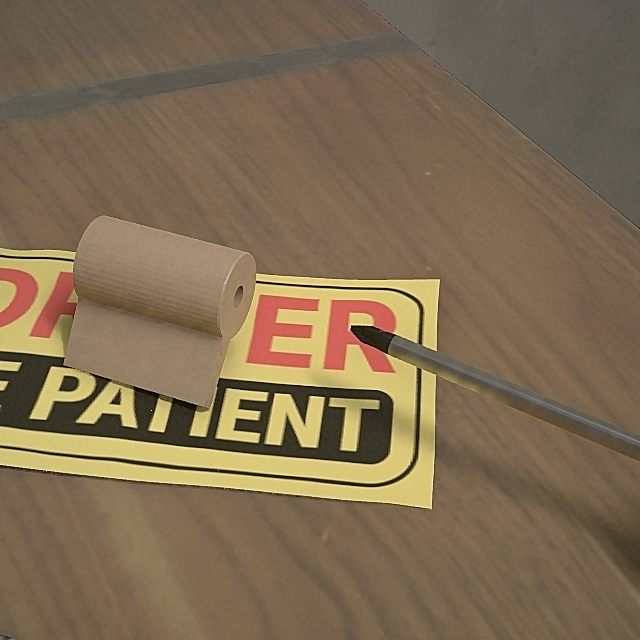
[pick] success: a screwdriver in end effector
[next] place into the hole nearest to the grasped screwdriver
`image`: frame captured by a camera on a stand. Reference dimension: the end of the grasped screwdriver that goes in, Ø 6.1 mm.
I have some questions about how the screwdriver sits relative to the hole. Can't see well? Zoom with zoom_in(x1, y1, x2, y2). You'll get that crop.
zoom_in(160, 170, 470, 480)
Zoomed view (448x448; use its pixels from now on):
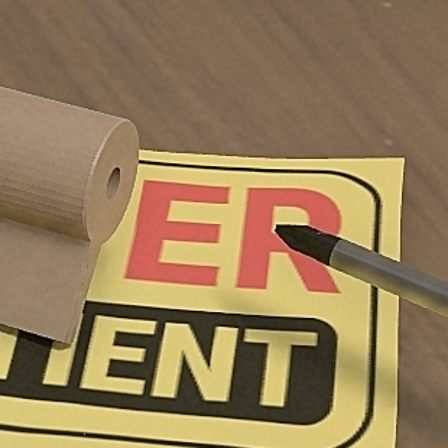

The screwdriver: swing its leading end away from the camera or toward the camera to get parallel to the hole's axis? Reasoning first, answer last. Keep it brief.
If it were straight, the screwdriver would be seen about 76° from end-on
It's seen about 65° from end-on
Its rear end leans 76 - 65 = 11° toward the camera, so its leading end points away from the camera
Final answer: Toward

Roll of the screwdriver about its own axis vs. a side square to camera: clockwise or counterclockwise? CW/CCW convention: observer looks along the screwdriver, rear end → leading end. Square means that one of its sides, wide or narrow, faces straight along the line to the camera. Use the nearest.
Counterclockwise
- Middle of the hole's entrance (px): [113, 183]
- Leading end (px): [276, 227]
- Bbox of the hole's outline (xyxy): [106, 167, 120, 199]
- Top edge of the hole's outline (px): [117, 166]
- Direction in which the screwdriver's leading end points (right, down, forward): [-0.82, -0.35, 0.45]
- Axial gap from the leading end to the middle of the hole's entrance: 34.7 mm
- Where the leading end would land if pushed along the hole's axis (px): [112, 183]
